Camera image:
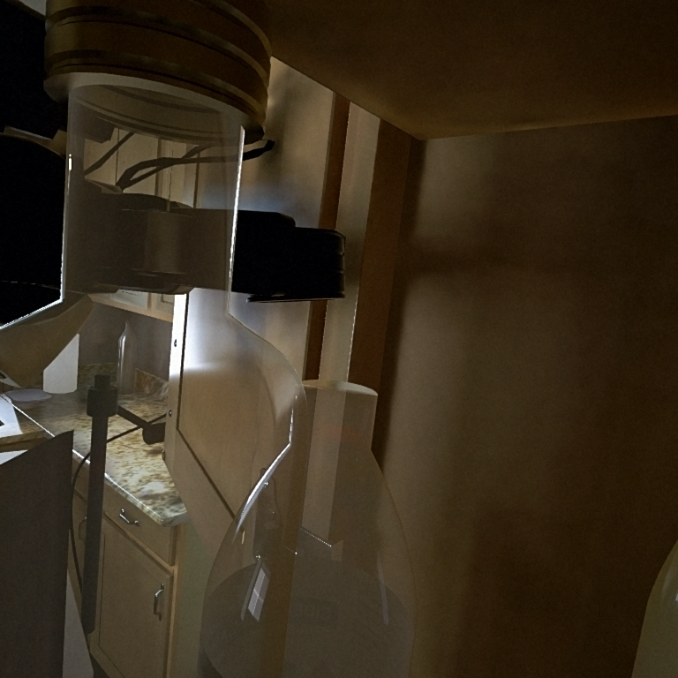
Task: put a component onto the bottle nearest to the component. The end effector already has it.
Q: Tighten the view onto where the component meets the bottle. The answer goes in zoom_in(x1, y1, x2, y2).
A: zoom_in(140, 180, 400, 440)
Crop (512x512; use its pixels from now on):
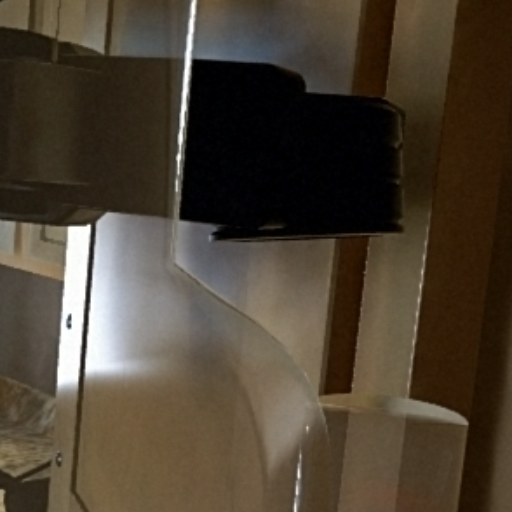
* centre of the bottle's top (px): (386,413)
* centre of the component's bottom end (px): (308,238)
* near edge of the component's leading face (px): (302,237)
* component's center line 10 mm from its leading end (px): (305,172)
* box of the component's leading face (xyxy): [210, 234, 405, 242]
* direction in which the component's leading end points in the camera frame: [0.04, 1.00, 0.07]
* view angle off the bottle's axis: 77 deg
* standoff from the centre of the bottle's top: 24.8 mm
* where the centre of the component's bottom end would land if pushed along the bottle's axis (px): (292,396)
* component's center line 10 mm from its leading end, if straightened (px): (315,172)
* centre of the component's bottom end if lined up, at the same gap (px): (405,251)
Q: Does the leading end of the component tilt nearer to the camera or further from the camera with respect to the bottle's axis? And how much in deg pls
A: nearer, 4 deg
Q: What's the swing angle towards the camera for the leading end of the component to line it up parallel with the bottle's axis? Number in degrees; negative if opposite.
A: -4
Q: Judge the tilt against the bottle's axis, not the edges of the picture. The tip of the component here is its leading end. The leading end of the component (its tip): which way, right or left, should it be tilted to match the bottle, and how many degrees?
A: Left, 9°
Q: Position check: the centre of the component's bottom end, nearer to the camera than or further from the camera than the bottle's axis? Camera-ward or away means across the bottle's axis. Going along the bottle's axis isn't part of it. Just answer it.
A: further
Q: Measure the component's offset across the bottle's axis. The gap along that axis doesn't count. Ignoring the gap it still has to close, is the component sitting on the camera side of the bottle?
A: No
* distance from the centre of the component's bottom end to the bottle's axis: 15.4 mm
